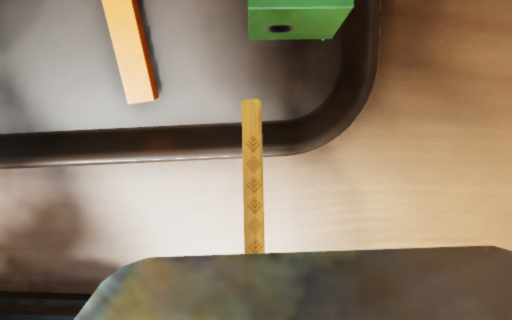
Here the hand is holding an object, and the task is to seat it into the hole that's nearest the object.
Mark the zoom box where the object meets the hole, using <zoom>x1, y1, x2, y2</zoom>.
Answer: <zoom>120, 0, 350, 230</zoom>
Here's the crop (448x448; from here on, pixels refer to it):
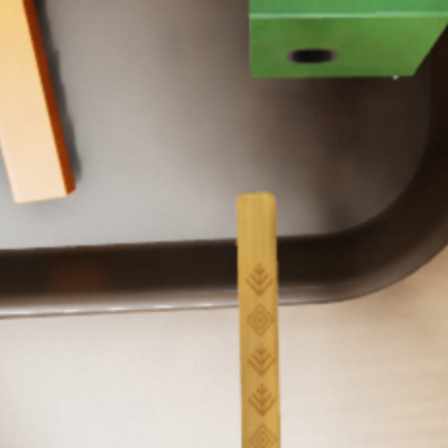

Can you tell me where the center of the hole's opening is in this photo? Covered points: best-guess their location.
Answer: x=312, y=56

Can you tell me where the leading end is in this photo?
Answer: x=255, y=194

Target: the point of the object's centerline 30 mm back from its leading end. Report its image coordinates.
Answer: x=259, y=363

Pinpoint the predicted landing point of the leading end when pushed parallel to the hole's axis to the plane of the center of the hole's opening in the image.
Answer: x=253, y=38

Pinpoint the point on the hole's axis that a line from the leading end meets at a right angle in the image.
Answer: x=314, y=200

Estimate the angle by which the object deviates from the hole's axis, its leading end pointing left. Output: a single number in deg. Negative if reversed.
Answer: 1

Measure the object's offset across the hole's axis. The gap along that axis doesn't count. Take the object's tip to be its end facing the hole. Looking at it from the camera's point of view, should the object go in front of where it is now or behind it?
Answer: behind

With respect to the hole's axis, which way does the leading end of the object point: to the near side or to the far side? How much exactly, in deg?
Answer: Far side, 1 deg
